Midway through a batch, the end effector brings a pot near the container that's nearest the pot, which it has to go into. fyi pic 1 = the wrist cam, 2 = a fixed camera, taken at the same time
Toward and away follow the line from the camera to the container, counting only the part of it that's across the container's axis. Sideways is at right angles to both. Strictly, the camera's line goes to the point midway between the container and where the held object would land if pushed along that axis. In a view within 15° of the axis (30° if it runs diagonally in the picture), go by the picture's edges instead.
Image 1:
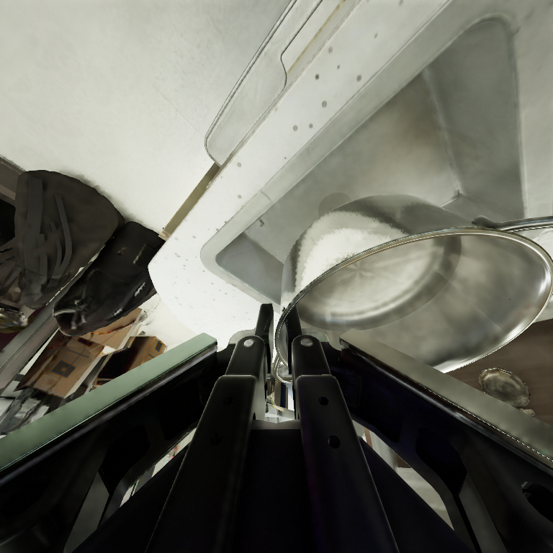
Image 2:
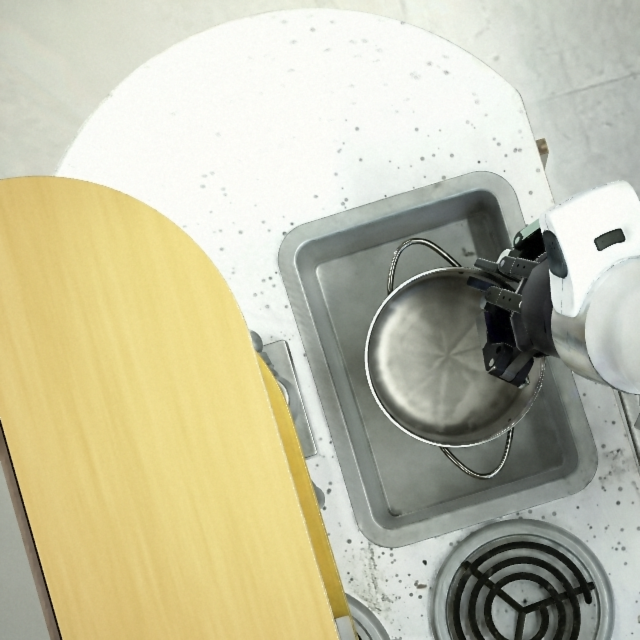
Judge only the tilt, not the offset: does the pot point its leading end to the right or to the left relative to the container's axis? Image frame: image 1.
Left
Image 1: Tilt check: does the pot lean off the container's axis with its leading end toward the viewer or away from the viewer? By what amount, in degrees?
Away, 5°
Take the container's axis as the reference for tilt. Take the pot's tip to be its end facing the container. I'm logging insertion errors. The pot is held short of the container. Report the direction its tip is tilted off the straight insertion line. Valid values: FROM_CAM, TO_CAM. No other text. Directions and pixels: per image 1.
FROM_CAM
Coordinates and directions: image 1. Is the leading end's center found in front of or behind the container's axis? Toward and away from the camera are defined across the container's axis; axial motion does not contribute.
In front
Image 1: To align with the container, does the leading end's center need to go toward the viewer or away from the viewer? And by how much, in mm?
Away, 8.8 mm
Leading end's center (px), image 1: (357, 268)
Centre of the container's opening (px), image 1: (350, 249)
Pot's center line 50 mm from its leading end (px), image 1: (385, 322)
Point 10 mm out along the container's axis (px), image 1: (352, 257)
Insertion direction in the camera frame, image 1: [0.05, -0.74, 0.67]
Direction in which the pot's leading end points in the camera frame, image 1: [-0.01, -0.65, 0.76]
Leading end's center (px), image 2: (447, 355)
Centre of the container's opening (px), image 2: (436, 357)
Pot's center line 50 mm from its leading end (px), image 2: (453, 357)
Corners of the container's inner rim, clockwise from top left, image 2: (290, 246), (492, 183), (583, 470), (379, 533)
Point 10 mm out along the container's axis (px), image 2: (436, 356)
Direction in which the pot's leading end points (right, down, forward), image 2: [-0.03, -0.01, 1.00]
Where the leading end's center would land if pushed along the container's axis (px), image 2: (448, 359)
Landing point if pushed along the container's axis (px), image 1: (349, 242)
